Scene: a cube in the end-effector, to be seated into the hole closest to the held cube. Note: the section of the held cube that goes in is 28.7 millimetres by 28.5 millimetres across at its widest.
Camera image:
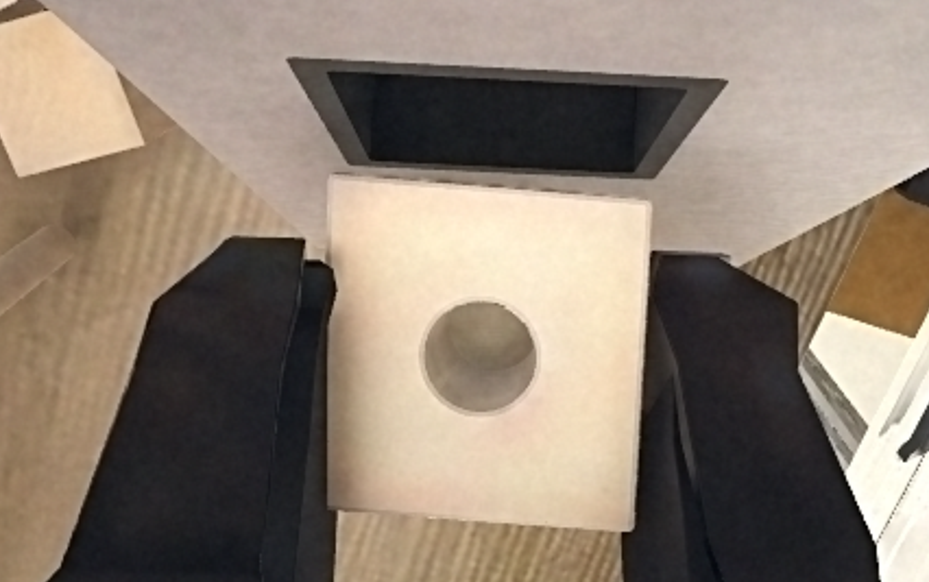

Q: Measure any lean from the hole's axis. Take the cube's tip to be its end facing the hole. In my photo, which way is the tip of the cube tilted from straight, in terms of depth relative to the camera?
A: Toward the camera
